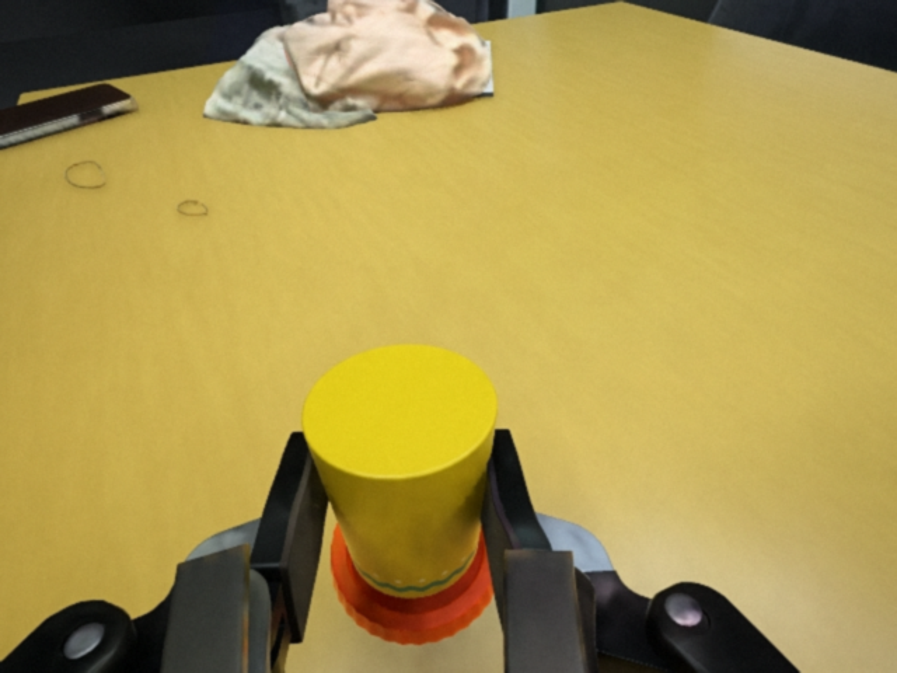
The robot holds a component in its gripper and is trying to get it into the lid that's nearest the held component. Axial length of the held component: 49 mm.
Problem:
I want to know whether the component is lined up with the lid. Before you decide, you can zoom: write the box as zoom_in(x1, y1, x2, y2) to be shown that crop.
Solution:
zoom_in(180, 233, 620, 673)
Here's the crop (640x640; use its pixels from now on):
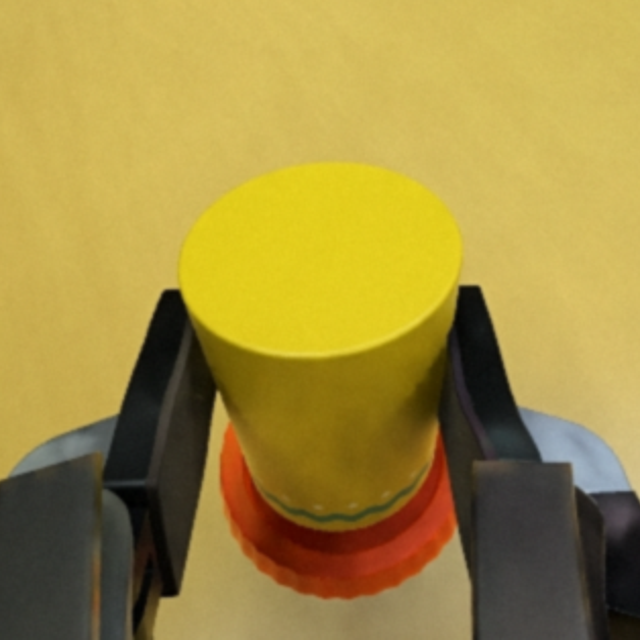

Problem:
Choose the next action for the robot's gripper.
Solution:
Swing the component's top 7° closer to the camera, pivoting on its bottom. Shift the component 3 mm farther from the camera. Then push it straight in.
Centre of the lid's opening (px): (344, 444)
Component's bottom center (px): (342, 440)
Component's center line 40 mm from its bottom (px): (325, 287)
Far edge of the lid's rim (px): (330, 357)
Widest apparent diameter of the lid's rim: 206 px
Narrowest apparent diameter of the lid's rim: 189 px
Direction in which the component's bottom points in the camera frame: [0.03, 0.82, 0.58]
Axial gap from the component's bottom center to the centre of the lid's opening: 7 mm
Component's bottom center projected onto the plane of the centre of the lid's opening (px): (344, 457)
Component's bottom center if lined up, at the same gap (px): (341, 427)
